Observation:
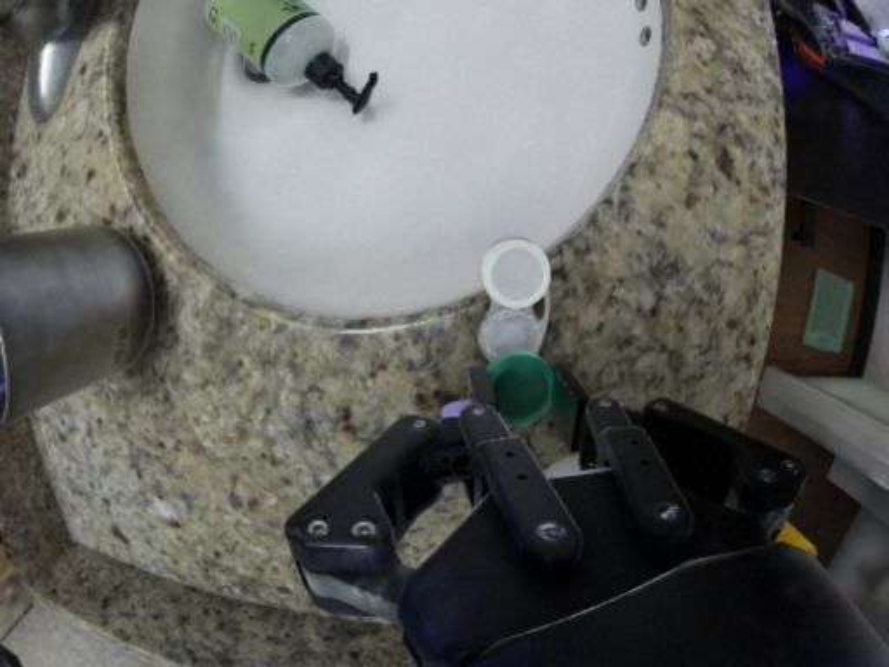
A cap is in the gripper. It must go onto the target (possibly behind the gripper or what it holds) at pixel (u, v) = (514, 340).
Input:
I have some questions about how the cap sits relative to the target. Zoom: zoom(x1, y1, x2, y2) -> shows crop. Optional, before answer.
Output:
zoom(440, 310, 620, 490)
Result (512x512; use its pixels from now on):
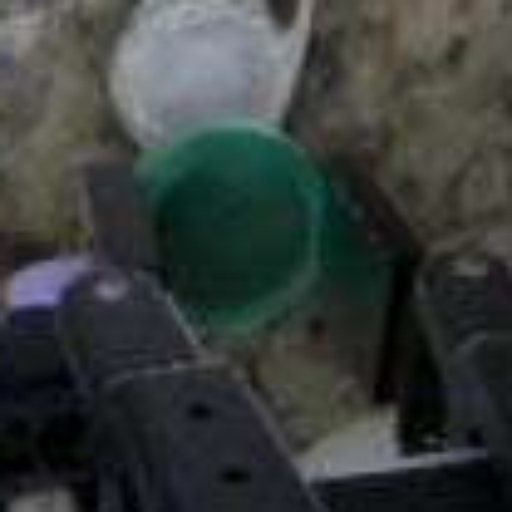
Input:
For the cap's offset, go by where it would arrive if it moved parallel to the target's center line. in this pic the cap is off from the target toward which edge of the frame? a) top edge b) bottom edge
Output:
b
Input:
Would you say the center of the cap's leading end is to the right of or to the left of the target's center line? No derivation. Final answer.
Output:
left
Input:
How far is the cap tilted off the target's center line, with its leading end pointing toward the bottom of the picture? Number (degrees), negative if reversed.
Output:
0
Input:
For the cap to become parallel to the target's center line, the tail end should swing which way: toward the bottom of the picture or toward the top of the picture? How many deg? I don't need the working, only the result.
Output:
0 degrees
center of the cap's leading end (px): [218, 213]
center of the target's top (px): [212, 88]
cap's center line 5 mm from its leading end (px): [225, 225]
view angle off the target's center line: 18 degrees
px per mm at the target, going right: 6.0
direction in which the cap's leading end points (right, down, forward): [-0.02, -0.23, 0.97]
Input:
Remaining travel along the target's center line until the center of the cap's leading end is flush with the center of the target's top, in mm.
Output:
Can't tell exactly from this far: probably 4 to 24 mm. A closer look would settle it.
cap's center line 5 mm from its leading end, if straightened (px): [225, 225]
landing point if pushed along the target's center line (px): [195, 170]
